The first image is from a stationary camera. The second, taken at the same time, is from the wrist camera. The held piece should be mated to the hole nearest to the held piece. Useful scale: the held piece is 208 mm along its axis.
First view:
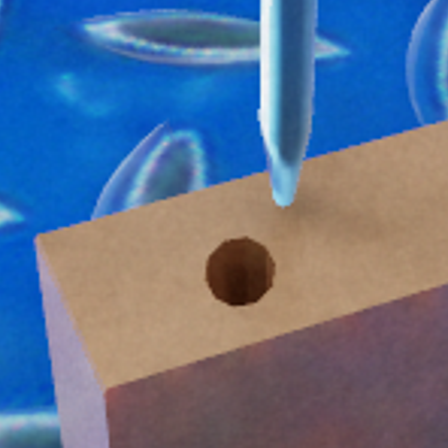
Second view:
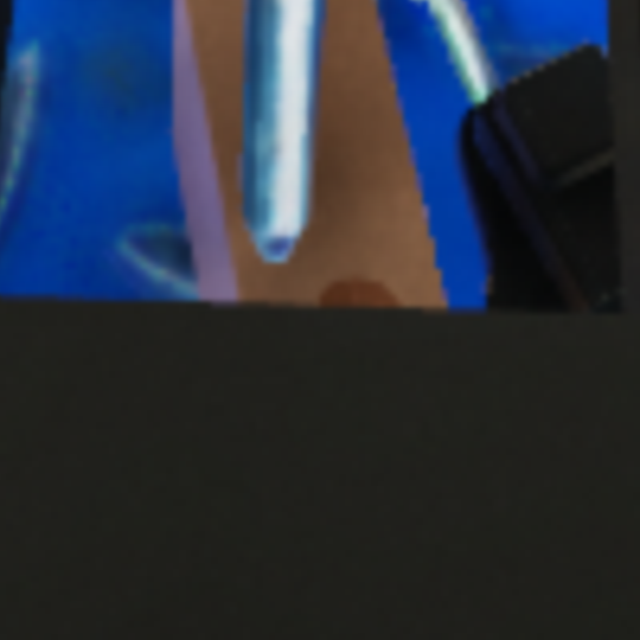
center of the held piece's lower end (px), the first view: [284, 196]
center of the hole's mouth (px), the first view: [240, 271]
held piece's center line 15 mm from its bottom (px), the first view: [284, 57]
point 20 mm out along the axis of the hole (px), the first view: [235, 82]
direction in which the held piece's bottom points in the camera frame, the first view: [-0.04, 0.69, 0.73]
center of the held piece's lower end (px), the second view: [273, 251]
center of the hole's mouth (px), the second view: [360, 311]
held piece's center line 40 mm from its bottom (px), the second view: [289, 35]
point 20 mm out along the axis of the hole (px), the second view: [375, 213]
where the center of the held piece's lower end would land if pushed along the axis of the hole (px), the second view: [273, 252]
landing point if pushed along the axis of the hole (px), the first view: [284, 197]
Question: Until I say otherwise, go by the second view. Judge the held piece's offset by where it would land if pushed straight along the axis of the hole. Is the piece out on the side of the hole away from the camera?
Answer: Yes
